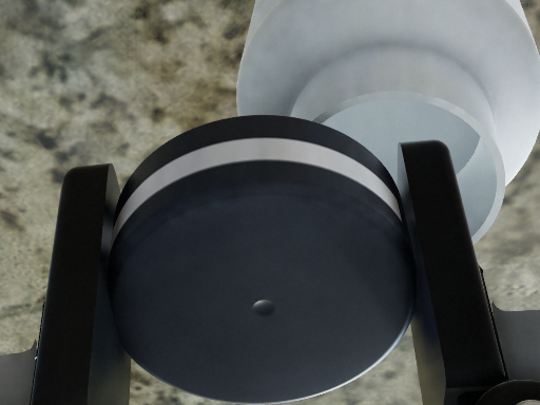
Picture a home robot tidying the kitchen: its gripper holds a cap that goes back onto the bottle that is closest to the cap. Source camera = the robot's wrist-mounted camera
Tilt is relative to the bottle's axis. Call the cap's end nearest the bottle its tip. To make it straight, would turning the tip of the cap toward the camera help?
No
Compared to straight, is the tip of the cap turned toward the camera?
Yes
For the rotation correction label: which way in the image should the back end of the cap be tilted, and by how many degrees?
Left, 7°
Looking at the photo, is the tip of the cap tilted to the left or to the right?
To the left.
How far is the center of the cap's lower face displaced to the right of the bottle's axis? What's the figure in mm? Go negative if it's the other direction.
-18
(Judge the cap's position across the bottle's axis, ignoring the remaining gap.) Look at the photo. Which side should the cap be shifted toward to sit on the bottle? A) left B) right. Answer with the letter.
B
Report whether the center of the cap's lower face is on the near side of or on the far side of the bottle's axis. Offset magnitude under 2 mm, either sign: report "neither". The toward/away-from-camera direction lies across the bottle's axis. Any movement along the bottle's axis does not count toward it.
far side
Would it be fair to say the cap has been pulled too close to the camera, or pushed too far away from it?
pushed
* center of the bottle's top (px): (393, 187)
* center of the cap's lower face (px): (260, 230)
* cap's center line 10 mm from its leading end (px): (262, 282)
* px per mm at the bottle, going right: 7.0
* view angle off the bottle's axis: 35°
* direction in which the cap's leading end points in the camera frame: [-0.06, -0.58, 0.82]
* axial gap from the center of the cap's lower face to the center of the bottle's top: 8 mm
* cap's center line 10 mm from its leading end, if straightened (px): (253, 278)
